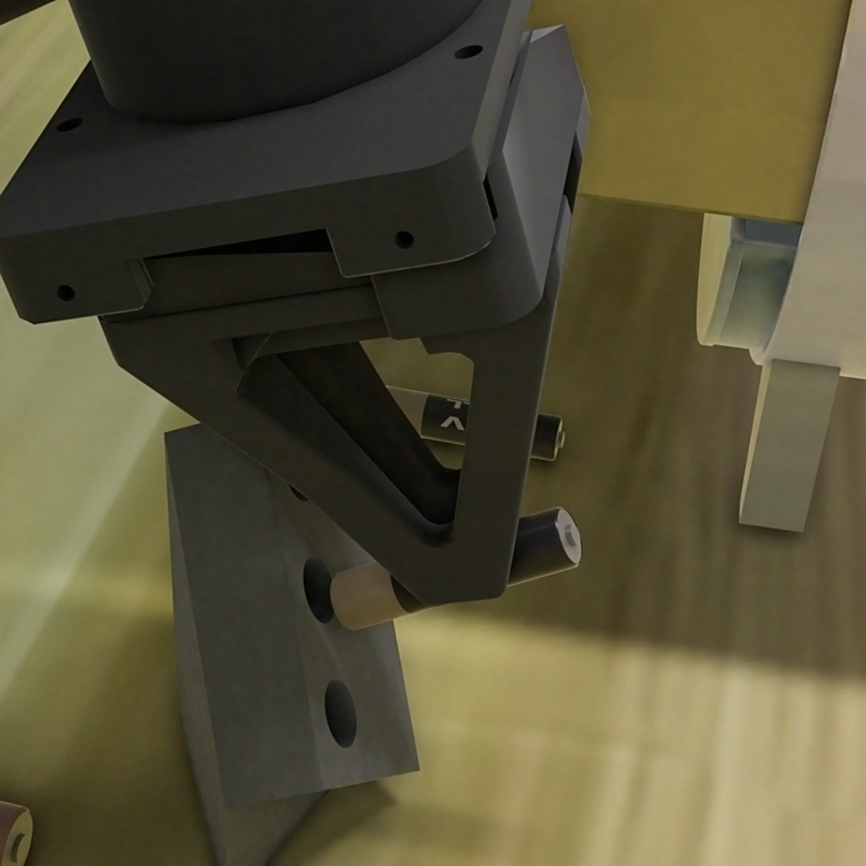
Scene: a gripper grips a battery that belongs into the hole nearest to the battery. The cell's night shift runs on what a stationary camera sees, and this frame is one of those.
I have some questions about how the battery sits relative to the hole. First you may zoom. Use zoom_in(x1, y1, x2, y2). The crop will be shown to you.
zoom_in(240, 470, 430, 660)
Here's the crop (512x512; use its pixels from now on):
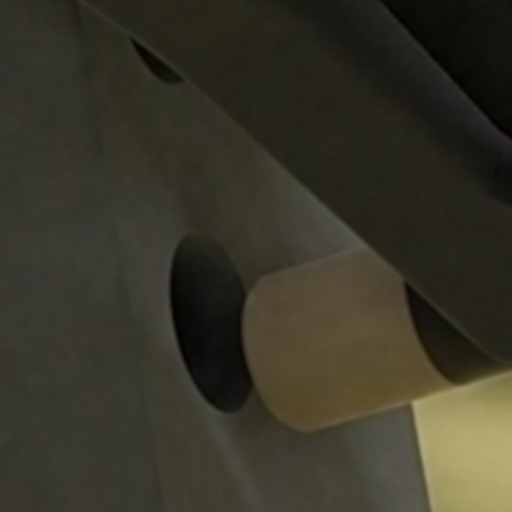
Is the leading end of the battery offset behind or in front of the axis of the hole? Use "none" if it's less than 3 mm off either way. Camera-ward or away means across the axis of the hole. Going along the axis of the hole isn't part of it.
none
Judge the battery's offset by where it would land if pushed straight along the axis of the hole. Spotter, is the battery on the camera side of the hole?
No
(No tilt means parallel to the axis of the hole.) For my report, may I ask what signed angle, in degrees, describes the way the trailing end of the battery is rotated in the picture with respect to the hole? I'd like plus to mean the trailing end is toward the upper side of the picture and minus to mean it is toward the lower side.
+4°
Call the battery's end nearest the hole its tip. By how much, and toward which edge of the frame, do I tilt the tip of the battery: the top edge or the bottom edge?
4° toward the top edge
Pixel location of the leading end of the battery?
(280, 355)
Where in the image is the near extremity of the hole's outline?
(173, 330)
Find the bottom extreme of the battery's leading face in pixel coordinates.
(301, 433)
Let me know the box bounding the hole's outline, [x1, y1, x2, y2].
[169, 230, 256, 413]
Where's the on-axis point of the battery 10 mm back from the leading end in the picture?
(414, 316)
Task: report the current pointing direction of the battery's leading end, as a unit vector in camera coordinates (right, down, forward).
[-0.87, 0.28, 0.39]
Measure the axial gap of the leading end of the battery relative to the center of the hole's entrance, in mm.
3.2 mm
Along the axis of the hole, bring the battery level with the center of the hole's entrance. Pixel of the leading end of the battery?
(235, 365)
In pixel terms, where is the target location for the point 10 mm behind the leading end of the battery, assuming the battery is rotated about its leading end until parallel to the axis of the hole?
(419, 325)
